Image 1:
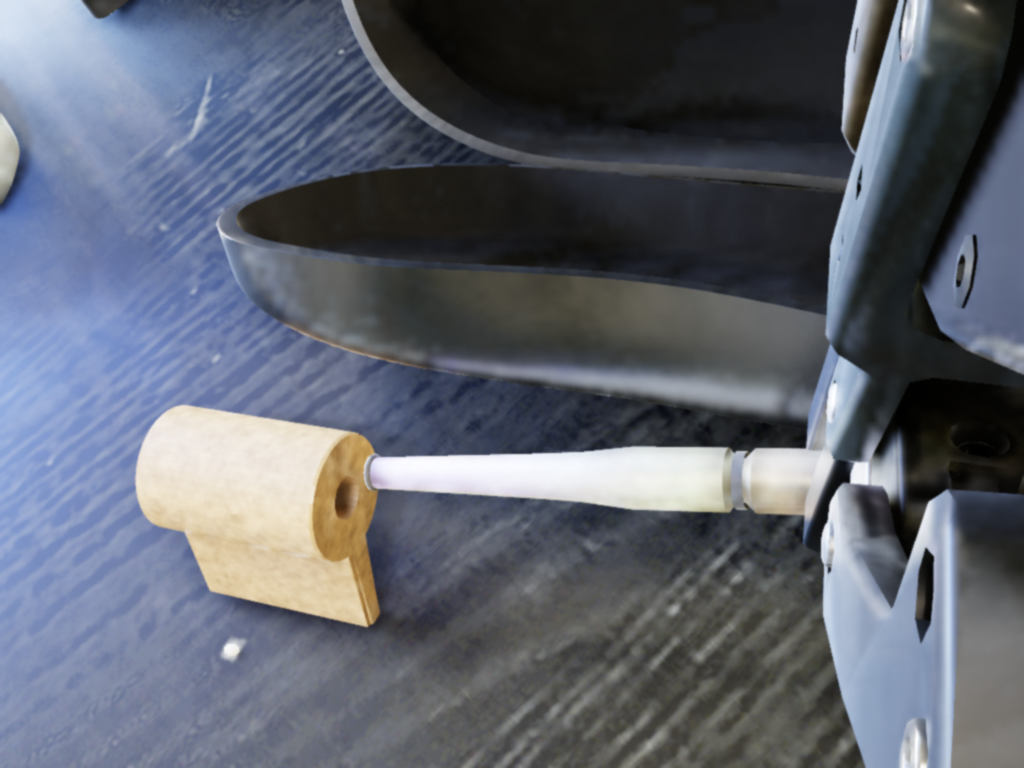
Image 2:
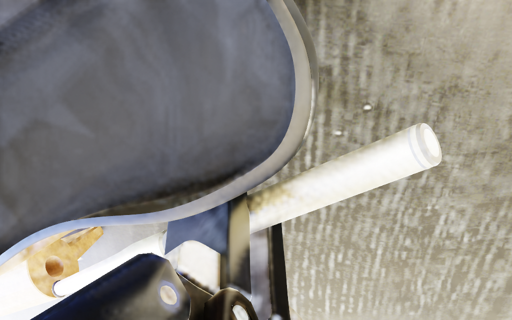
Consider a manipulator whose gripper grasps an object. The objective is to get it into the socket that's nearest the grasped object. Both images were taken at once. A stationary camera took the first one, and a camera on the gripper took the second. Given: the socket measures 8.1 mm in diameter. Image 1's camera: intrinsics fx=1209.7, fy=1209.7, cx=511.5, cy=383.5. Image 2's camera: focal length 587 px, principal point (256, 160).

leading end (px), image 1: (372, 472)
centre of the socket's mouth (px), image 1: (346, 497)
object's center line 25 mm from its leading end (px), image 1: (513, 475)
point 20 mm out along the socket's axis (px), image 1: (449, 516)
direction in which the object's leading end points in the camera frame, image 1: [-0.93, 0.01, 0.37]
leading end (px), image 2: (59, 289)
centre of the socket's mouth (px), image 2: (54, 266)
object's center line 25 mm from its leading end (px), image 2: (102, 272)
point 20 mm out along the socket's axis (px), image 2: (92, 253)
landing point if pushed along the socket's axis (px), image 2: (40, 295)
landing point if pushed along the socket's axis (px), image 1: (319, 463)
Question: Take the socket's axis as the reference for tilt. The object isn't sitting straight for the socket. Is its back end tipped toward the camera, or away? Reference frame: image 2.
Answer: Toward
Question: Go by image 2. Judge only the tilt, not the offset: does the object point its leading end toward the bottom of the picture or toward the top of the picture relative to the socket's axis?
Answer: down
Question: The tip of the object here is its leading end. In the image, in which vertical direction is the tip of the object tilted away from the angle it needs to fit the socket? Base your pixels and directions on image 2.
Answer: Down
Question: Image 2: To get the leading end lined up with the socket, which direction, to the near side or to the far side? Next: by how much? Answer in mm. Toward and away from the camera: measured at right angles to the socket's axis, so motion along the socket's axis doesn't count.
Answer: 9 mm to the far side
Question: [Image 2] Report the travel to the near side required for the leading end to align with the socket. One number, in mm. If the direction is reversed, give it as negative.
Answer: -9
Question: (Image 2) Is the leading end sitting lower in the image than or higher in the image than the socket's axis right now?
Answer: lower
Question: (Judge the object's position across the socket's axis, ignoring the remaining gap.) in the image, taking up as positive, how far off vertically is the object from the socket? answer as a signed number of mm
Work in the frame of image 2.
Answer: -8 mm
